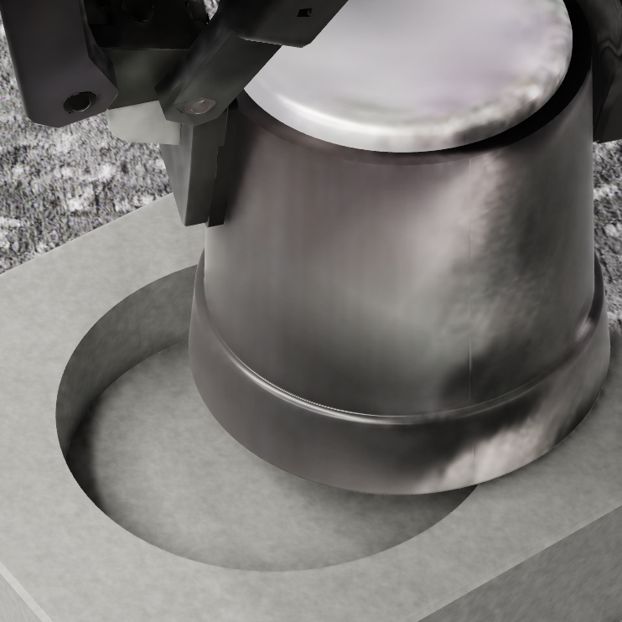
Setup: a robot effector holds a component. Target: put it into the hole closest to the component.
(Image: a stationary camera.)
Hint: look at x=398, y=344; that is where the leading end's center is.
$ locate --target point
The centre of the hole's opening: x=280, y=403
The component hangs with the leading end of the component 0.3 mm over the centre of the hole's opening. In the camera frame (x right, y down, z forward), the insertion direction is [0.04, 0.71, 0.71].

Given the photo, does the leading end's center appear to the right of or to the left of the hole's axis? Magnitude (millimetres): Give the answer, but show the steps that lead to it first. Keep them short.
Leading end at x=398, y=344, hole at x=280, y=403
Gap along the axis ≈ 0.3 mm
Pushed straight in, it lands at x=398, y=345
Its miss has a component of 118.0 px right
Scale that way ≈ 5.64 px/mm
Offset = 118.0 / 5.64 = 20.9 mm
Answer: right, 20.9 mm
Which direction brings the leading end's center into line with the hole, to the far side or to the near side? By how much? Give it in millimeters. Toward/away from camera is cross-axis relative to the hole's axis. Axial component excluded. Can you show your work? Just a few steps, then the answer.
Leading end at x=398, y=344, hole at x=280, y=403
Gap along the axis ≈ 0.3 mm
Pushed straight in, it lands at x=398, y=345
Its miss has a component of 57.0 px to the far side
Scale that way ≈ 3.95 px/mm
Offset = 57.0 / 3.95 = 14.4 mm
Answer: near side, 14.4 mm
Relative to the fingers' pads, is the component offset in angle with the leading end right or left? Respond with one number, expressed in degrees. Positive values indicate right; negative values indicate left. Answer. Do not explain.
-1
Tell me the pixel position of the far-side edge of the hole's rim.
x=283, y=251
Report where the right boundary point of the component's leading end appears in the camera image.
x=610, y=344
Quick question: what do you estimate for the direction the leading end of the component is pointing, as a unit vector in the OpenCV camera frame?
[0.04, 0.71, 0.71]
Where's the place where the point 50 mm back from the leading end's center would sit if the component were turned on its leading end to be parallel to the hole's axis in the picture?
x=402, y=128
